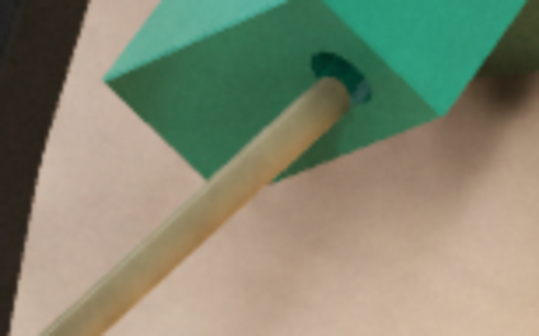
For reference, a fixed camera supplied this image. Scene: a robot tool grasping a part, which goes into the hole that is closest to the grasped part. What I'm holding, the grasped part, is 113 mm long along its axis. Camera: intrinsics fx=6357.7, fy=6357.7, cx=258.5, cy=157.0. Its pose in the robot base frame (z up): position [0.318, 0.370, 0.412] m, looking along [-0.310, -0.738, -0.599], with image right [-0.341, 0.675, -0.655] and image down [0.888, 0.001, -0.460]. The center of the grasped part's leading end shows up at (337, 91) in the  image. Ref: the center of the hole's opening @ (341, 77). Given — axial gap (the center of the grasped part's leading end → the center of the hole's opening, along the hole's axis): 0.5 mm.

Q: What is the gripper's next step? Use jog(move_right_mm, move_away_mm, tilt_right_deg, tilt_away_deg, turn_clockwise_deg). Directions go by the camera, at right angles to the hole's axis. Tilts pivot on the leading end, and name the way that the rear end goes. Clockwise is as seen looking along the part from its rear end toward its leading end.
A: jog(-0.5, -1.8, 9, 7, 0)
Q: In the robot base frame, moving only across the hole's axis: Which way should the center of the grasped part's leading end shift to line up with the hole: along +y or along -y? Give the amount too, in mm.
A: 1.3 mm +y
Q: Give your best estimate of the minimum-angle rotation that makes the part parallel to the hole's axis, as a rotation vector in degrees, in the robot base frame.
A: [0, 12, 0]
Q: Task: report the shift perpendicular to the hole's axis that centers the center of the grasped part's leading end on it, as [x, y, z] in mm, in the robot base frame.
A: [-0.4, 1.3, 1.3]
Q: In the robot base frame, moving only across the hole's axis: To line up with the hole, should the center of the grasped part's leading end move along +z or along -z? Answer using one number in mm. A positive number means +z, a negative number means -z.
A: 1.3
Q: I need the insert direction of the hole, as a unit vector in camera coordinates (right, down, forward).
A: [0.52, -0.71, 0.47]
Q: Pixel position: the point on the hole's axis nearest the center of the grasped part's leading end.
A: (338, 81)
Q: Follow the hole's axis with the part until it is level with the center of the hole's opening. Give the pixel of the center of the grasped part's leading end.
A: (339, 88)
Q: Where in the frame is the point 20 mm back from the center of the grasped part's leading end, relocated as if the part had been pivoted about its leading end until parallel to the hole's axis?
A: (230, 237)
